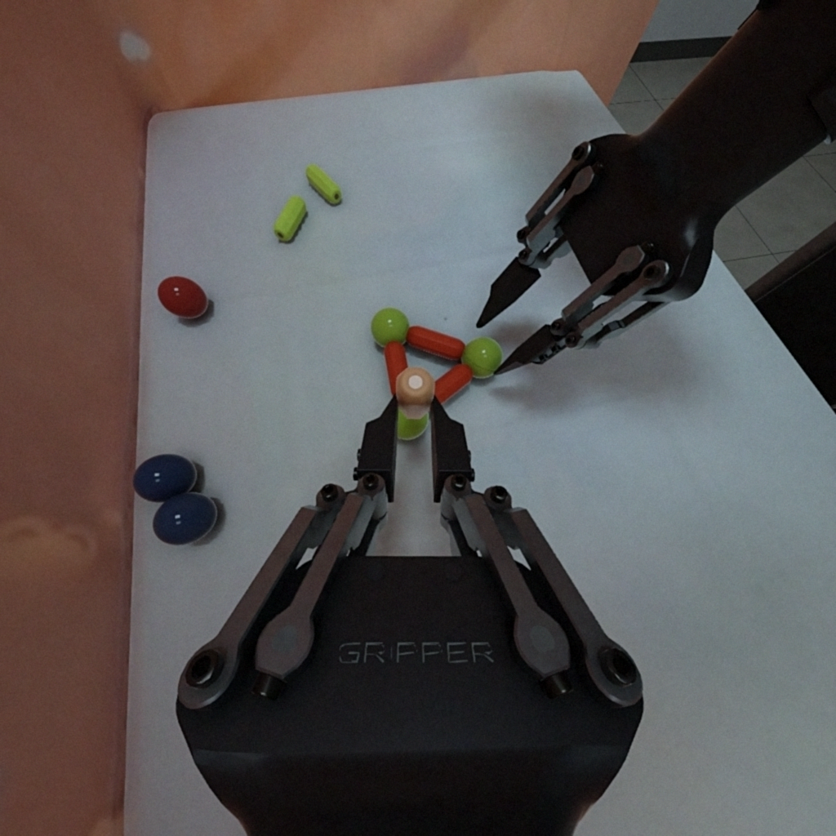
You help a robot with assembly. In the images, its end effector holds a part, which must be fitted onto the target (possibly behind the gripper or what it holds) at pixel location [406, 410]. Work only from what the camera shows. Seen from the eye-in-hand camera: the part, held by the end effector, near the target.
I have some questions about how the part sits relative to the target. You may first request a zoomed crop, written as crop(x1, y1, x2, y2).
crop(380, 370, 480, 470)
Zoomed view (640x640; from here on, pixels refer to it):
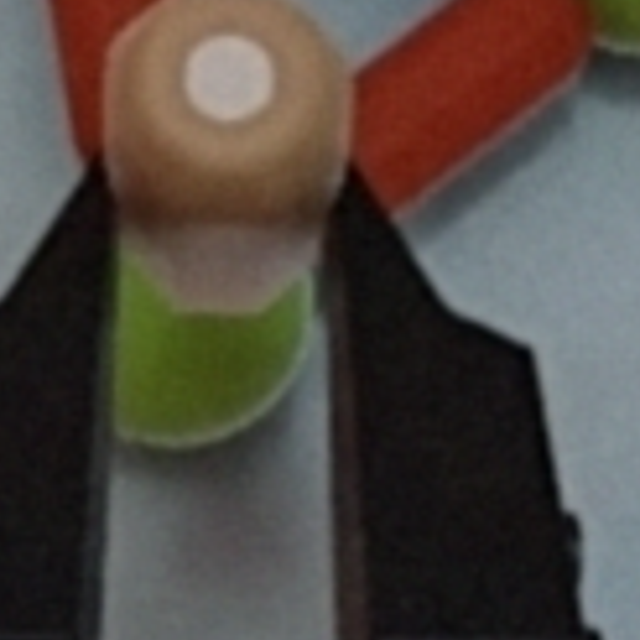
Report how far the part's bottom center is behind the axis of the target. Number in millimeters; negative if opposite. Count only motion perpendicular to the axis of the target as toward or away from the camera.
-5.4
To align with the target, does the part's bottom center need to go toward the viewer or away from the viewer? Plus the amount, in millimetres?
Away, 5.4 mm
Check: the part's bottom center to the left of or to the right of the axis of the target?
Right
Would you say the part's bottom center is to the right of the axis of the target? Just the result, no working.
Yes
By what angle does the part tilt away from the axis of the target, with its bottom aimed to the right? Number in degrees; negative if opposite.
1
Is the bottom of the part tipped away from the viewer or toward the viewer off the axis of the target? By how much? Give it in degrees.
Away, 9°
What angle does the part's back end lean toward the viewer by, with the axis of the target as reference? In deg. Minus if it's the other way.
9
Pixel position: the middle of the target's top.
(172, 258)
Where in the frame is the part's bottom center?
(220, 282)
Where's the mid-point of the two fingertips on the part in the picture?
(223, 164)
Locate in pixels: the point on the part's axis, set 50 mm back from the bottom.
(223, 173)
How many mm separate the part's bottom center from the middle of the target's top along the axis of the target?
7.8 mm
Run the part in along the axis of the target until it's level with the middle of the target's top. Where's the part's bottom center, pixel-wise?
(218, 304)
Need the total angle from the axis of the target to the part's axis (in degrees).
9°
